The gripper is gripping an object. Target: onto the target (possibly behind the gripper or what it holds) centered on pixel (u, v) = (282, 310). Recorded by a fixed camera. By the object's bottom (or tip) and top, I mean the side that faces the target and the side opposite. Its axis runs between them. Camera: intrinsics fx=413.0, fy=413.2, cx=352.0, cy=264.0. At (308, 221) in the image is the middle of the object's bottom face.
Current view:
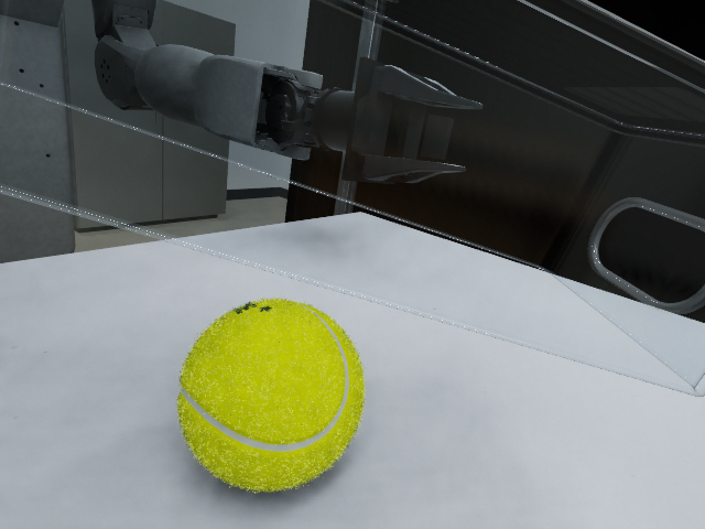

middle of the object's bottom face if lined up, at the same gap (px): (291, 226)
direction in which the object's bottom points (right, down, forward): [-0.35, 0.87, 0.34]

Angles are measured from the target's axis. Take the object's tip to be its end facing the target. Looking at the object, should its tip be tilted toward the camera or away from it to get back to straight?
toward

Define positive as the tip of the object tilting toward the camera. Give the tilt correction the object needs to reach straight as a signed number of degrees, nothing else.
2
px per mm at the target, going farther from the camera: 1.4

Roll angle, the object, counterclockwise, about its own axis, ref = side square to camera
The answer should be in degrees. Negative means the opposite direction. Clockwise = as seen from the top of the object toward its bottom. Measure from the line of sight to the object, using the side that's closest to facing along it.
5

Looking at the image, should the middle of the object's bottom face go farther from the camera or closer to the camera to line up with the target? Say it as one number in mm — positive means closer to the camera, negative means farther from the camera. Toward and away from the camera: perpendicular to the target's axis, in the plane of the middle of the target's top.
9

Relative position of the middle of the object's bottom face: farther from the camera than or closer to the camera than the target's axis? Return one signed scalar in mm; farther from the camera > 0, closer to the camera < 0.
9

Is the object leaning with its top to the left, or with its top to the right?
Top to the right
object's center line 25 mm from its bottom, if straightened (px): (317, 145)
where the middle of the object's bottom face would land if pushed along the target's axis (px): (298, 300)

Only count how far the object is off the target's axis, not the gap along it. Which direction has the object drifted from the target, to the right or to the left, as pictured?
It has drifted to the right.

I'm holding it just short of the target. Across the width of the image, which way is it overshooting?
To the right.
